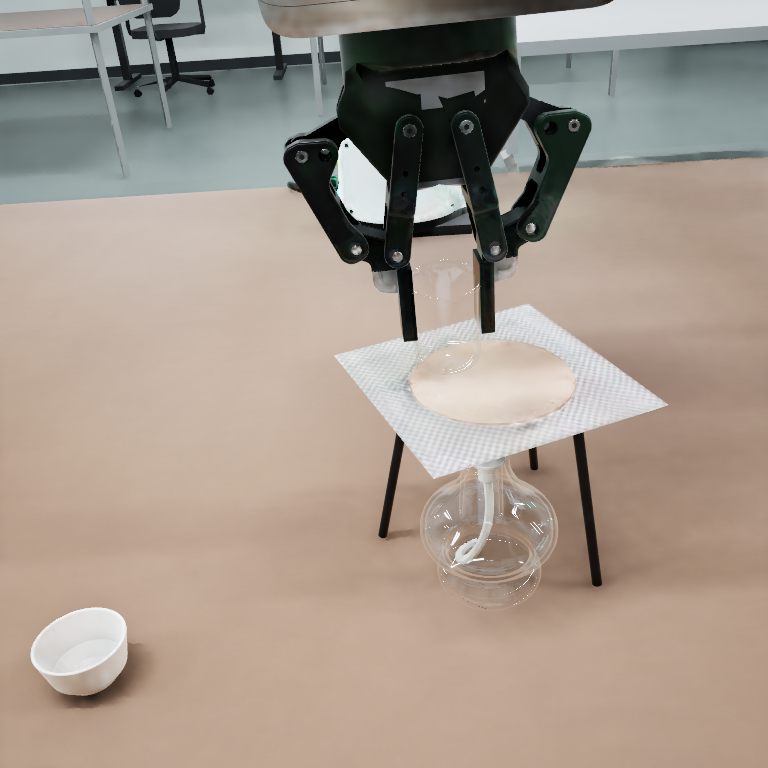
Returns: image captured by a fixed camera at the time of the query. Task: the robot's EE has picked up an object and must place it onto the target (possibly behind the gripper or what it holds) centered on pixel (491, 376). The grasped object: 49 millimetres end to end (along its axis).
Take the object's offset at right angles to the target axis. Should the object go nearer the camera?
Yes
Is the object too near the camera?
No
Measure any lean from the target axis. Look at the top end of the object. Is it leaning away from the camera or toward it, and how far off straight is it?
Toward the camera, 6 degrees
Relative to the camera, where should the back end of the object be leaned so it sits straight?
Away from the camera
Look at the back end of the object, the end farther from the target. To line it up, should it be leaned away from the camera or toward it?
Away
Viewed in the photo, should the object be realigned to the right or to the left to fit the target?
Right
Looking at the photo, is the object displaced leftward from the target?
Yes
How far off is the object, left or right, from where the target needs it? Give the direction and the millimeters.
22.4 mm left
